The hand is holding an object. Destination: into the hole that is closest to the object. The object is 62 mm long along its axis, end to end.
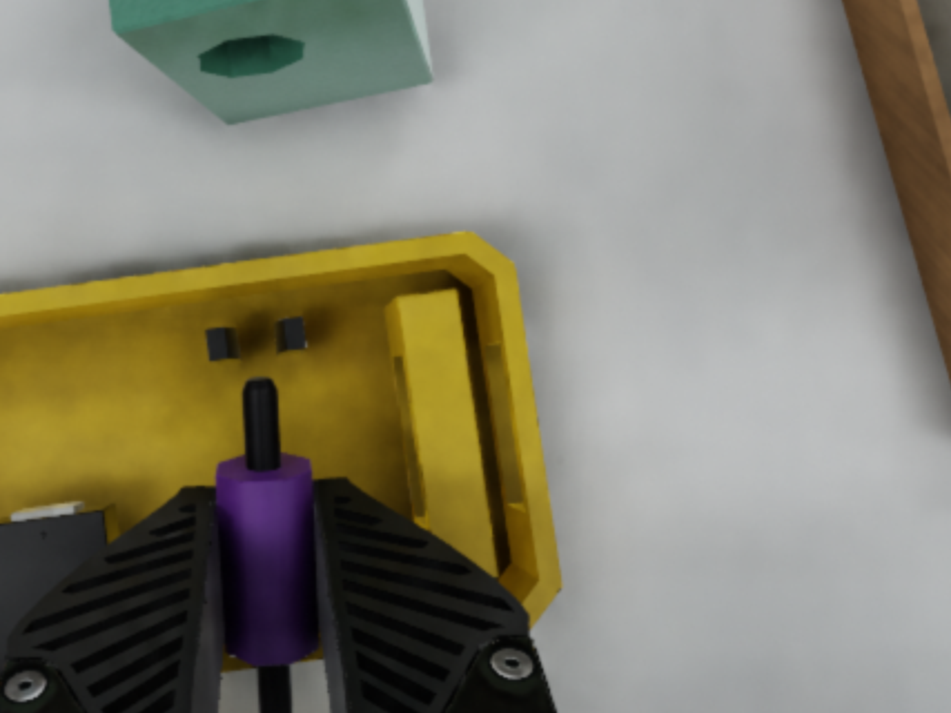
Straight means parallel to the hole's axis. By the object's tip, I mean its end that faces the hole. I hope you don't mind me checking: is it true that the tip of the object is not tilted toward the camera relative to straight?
No

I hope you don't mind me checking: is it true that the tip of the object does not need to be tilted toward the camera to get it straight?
Yes

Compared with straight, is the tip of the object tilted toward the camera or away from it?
The tip is tilted 14° toward the camera.

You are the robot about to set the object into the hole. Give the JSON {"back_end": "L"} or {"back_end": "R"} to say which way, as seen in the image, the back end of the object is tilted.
{"back_end": "L"}

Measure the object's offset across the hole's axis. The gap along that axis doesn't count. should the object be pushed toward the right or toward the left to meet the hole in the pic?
toward the right

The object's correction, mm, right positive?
5.4 mm
